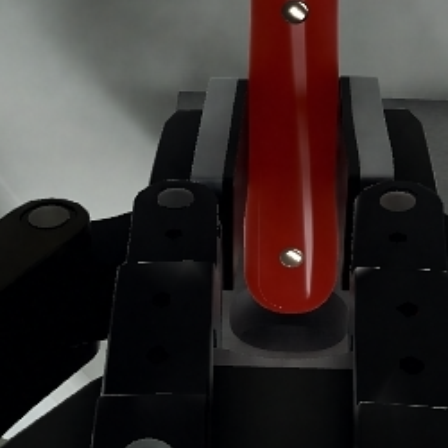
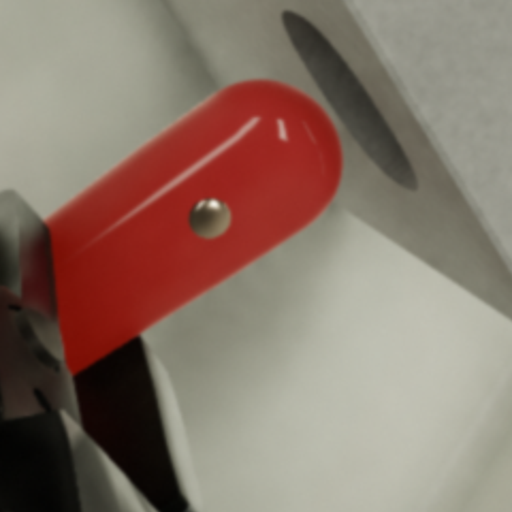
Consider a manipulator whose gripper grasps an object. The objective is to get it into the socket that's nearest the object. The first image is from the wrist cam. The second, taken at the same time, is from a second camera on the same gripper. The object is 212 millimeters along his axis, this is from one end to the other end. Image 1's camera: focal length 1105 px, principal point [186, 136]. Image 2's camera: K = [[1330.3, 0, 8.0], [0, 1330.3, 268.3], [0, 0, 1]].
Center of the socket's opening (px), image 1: [289, 316]
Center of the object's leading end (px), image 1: [289, 306]
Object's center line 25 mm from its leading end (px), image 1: [291, 202]
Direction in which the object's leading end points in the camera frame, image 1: [0.03, 0.86, 0.50]
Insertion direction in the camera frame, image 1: [0.02, 0.76, 0.64]
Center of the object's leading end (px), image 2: [327, 114]
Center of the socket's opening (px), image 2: [349, 101]
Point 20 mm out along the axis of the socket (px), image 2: [200, 211]
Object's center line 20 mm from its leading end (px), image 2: [177, 217]
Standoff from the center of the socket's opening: 2.6 mm
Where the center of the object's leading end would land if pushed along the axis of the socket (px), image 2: [347, 100]
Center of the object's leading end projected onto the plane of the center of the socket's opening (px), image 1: [289, 314]
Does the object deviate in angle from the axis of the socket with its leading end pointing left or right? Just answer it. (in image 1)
Right
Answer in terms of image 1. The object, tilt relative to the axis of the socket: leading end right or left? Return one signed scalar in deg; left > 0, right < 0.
-2
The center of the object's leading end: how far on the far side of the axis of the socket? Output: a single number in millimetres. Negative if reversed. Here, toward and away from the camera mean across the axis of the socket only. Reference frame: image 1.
0.5
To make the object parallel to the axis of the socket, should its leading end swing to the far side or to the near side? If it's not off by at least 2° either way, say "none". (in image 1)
Far side
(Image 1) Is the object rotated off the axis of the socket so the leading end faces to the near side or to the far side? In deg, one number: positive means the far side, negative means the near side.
-10
